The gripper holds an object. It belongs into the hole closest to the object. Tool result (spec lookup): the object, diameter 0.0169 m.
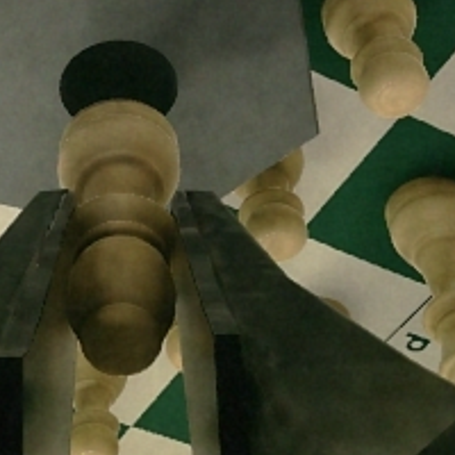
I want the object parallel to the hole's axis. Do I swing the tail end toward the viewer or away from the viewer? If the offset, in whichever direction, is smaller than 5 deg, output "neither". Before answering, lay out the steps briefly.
If it were straight, the object would be seen about 41° from end-on
It's seen about 31° from end-on
Its tail end leans 41 - 31 = 10° toward the viewer, so its leading end points away from the viewer
Final answer: away

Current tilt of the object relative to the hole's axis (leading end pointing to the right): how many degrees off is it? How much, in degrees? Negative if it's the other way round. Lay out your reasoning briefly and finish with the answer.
Leading end at (118, 149)
30 mm back along its center line: (120, 280)
If it were straight, that would be at (124, 311)
The difference has a component of 2.6 px to the left
At about 8.33 px/mm, that's 2.6 / 8.33 = 0.3 mm
Its tail end leans asin(0.3 / 30) = 1° that way, so its leading end points to the right
Final answer: 1

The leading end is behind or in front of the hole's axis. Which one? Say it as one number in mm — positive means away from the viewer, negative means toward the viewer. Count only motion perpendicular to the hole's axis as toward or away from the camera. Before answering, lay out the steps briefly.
Leading end at (118, 149), hole at (118, 88)
Gap along the axis ≈ 12.1 mm
Pushed straight in, it lands at (116, 97)
Its miss has a component of 8.7 px away from the viewer
Scale that way ≈ 5.24 px/mm
Offset = 8.7 / 5.24 = 1.7 mm
Final answer: 1.7

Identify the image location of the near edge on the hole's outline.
(116, 39)

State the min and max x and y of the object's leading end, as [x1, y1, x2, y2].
[59, 97, 178, 199]

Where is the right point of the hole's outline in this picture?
(178, 86)

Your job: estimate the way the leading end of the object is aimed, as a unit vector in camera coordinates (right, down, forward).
[-0.01, -0.46, 0.89]

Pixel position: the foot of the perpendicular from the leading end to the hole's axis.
(120, 140)

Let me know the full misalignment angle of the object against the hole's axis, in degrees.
10
